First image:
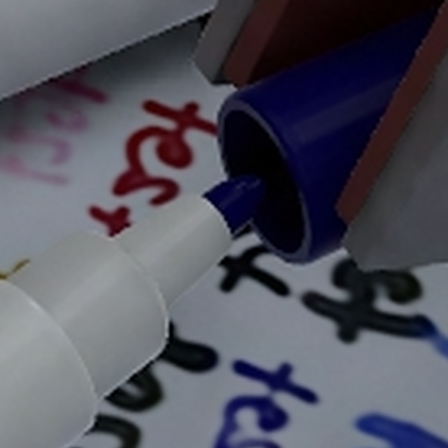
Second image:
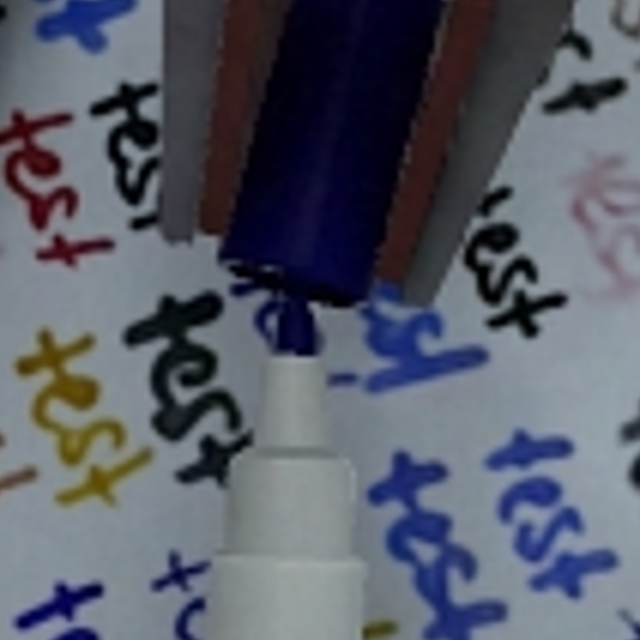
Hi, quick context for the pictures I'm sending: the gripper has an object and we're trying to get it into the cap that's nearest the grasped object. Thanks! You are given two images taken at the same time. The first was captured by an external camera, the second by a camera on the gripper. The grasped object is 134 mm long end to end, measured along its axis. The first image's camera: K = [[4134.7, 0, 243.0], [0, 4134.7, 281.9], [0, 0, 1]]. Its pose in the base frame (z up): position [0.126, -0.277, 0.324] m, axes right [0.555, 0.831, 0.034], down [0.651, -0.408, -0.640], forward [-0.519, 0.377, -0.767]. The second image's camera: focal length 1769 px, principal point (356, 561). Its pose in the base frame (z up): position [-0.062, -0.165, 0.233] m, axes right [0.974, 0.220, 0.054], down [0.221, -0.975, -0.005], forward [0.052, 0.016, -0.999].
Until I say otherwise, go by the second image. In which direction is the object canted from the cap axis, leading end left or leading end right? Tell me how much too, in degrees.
13° left

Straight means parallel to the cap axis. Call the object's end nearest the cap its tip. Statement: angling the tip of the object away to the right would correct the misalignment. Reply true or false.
true

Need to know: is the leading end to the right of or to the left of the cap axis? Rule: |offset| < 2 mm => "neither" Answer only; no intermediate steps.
neither

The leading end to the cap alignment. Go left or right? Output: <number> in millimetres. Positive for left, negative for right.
1

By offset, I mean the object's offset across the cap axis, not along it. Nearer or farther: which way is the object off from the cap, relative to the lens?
Nearer

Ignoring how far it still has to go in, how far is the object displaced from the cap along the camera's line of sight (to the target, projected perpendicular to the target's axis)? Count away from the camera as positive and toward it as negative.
-1 mm
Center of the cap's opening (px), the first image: (263, 181)
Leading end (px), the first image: (263, 180)
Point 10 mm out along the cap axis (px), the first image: (164, 225)
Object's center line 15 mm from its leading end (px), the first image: (138, 275)
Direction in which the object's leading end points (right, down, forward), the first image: [0.72, -0.55, 0.43]
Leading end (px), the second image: (297, 289)
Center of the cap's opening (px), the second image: (292, 286)
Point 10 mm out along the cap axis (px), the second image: (266, 381)
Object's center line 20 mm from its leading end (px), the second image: (289, 488)
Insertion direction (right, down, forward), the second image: [0.26, -0.97, 0.01]
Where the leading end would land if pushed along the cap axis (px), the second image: (298, 286)
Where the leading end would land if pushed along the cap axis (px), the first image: (267, 178)

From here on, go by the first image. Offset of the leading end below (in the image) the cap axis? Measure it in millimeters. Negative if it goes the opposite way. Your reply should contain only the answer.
0
